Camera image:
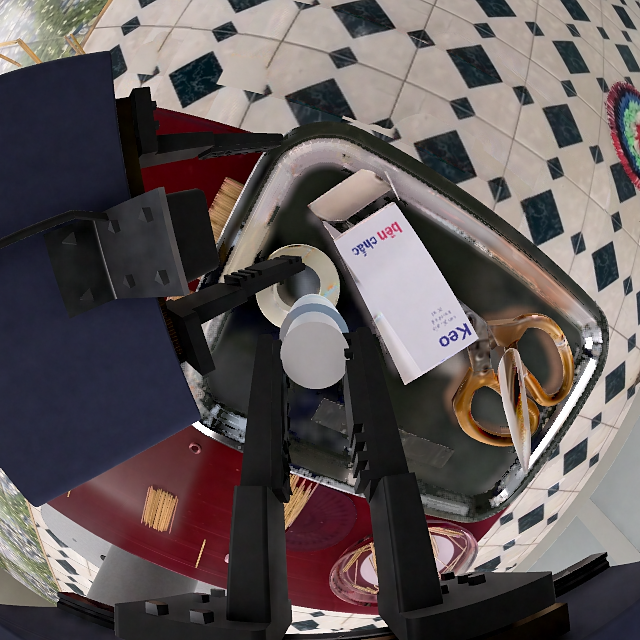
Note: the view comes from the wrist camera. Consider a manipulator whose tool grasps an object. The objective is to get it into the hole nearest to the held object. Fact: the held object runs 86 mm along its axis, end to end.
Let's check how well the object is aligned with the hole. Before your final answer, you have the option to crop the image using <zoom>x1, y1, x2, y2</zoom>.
<zoom>230, 240, 380, 390</zoom>
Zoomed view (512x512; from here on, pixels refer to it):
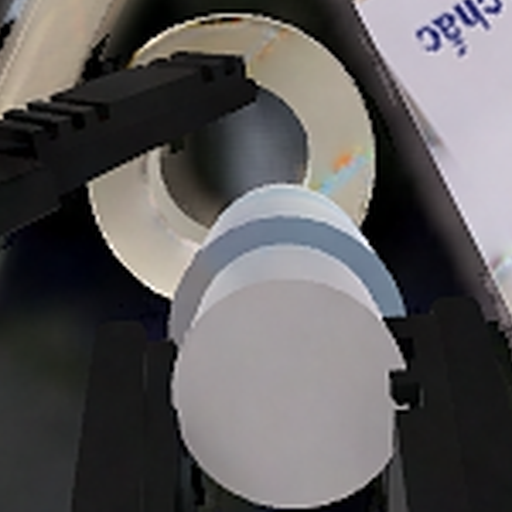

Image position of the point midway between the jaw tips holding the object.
x=292, y=380

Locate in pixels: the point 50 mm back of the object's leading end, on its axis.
x=286, y=311

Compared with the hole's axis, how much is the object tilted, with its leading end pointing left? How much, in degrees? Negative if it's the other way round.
0

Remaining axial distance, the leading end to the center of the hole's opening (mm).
Hard to tell when looking along the axis: probably 12 to 31 mm. A side view would settle it.

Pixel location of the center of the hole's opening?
x=229, y=165

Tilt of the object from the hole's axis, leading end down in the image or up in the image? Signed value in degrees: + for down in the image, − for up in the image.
5

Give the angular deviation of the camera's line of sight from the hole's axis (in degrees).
8°

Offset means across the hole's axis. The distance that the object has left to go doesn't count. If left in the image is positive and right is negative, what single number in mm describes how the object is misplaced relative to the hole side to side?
-9 mm

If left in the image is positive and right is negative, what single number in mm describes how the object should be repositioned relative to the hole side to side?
+9 mm

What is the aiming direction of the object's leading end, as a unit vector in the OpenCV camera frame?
[-0.02, -0.13, 0.99]

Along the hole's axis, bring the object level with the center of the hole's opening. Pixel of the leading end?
x=283, y=230

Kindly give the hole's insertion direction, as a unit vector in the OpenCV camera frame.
[-0.03, -0.22, 0.97]

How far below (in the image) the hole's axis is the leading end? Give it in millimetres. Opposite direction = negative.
11

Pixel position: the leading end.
x=285, y=255
